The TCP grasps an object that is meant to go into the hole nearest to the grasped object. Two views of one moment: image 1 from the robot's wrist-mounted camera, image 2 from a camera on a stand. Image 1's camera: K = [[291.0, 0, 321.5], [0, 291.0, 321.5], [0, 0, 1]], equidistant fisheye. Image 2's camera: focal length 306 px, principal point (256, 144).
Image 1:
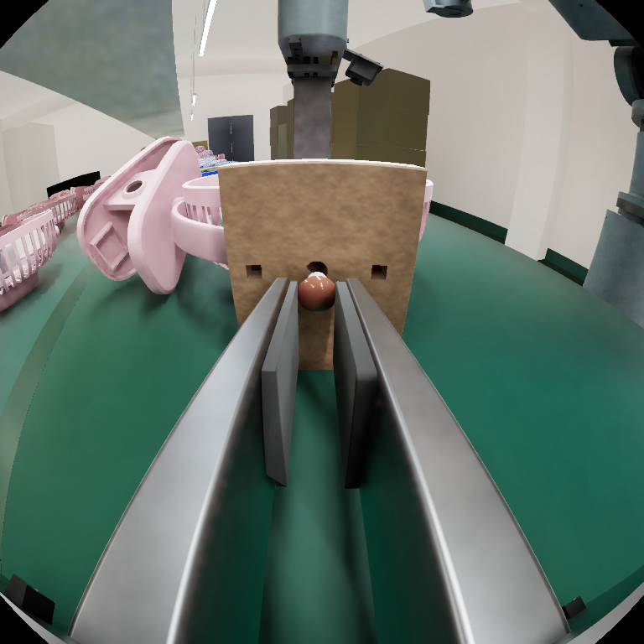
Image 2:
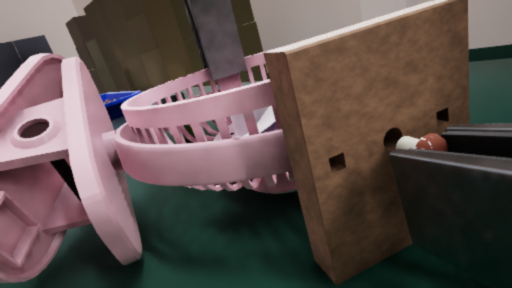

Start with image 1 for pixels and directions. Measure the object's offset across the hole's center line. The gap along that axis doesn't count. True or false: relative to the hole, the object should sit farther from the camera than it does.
False
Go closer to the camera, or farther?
Closer.
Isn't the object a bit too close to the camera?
No
